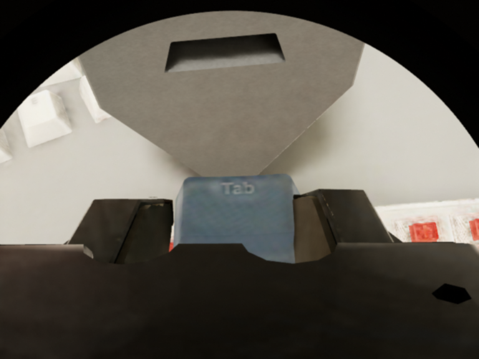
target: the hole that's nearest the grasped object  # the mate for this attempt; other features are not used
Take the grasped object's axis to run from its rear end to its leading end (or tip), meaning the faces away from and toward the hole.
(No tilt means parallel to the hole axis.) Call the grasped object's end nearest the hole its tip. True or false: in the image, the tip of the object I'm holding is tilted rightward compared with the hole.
True

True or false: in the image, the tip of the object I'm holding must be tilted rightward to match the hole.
False

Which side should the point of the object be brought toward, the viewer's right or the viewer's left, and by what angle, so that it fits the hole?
The viewer's left, 3.3°

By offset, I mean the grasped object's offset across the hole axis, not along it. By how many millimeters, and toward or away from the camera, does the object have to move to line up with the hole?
2.2 mm toward the camera.

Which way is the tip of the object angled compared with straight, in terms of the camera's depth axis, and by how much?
Away from the camera, 9.8°

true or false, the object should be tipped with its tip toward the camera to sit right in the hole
true
